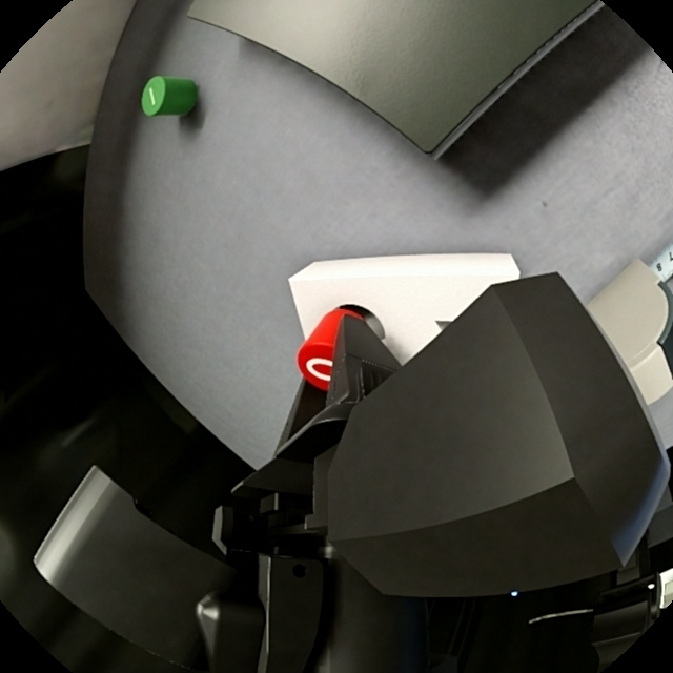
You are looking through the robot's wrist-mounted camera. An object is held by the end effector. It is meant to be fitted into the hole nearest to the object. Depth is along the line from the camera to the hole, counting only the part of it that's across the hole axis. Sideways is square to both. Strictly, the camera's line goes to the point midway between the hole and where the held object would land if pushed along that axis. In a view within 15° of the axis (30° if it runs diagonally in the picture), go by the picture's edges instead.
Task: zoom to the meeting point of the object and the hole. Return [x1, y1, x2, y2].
[280, 270, 430, 420]
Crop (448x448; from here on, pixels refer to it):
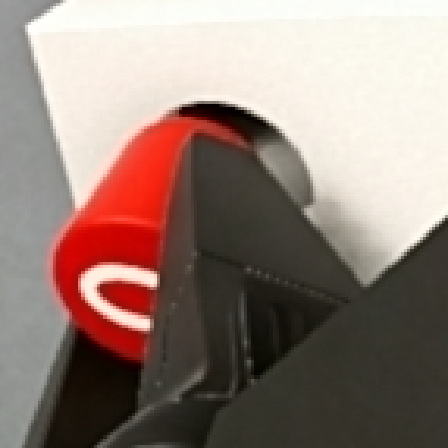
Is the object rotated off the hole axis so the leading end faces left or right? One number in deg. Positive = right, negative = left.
-5
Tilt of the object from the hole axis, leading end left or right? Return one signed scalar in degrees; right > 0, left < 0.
-5
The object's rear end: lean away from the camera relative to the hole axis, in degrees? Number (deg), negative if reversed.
+1
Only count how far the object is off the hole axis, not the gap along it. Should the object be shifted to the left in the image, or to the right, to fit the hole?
It should be shifted to the right.
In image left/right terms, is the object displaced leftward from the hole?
Yes
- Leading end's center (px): (197, 188)
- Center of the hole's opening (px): (224, 187)
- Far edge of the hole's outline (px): (181, 243)
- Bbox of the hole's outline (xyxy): [138, 100, 314, 266]
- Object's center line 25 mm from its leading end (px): (145, 284)
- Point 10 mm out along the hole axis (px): (201, 218)
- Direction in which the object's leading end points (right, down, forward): [0.33, -0.57, 0.75]
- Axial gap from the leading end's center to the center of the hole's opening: 2.3 mm
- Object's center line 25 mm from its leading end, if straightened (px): (133, 273)
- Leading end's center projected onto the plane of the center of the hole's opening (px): (202, 181)
